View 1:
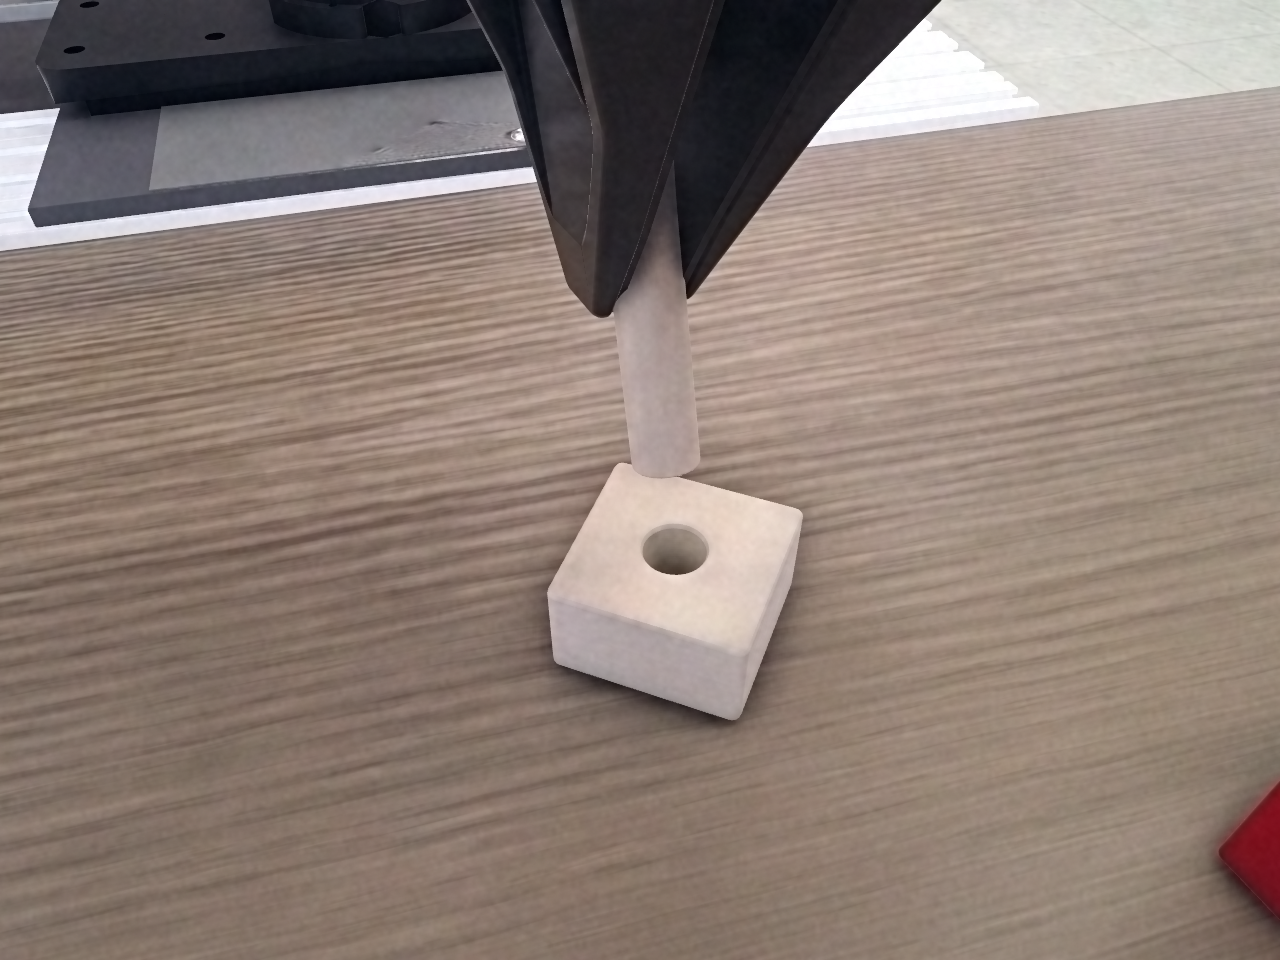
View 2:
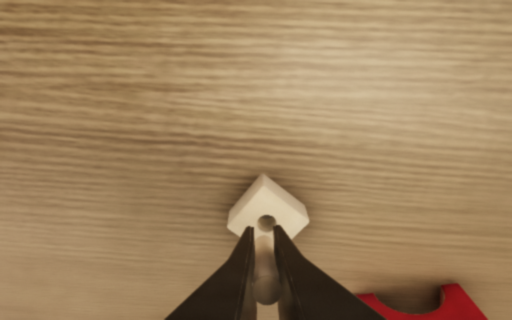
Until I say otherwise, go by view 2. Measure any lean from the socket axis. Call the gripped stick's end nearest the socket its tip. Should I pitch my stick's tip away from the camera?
No.
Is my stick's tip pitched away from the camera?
Yes.
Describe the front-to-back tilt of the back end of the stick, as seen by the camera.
Leaning toward the camera
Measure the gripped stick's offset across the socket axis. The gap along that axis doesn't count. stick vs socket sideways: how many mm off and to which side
2 mm, left
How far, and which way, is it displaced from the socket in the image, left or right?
2 mm left
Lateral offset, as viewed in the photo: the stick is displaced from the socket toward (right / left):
Left
